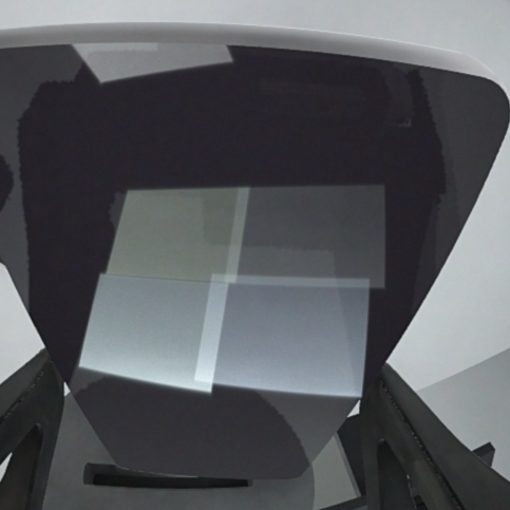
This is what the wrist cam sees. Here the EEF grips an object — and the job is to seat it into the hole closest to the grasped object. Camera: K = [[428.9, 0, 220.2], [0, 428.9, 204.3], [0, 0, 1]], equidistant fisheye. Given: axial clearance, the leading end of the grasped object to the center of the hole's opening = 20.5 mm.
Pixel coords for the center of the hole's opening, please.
(167, 477)
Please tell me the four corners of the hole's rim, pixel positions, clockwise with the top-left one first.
(84, 462), (251, 464), (253, 486), (82, 484)
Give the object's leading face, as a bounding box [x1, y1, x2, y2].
[124, 450, 292, 479]
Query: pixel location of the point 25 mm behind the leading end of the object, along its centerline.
(209, 451)
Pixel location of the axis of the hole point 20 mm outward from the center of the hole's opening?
(163, 465)
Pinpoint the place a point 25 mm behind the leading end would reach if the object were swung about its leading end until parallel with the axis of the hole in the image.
(210, 450)
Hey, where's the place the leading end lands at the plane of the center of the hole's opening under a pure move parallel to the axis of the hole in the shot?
(208, 480)
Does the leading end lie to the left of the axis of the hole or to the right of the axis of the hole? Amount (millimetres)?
Right, 19 mm
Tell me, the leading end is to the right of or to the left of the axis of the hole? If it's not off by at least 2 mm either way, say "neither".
Right
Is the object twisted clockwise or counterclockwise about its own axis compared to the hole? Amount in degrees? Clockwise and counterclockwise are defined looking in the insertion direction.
Clockwise, 6°
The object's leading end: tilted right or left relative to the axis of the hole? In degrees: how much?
Right, 1°
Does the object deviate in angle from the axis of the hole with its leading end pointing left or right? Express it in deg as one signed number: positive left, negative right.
-1
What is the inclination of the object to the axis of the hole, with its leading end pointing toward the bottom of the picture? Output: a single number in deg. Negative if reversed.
-1
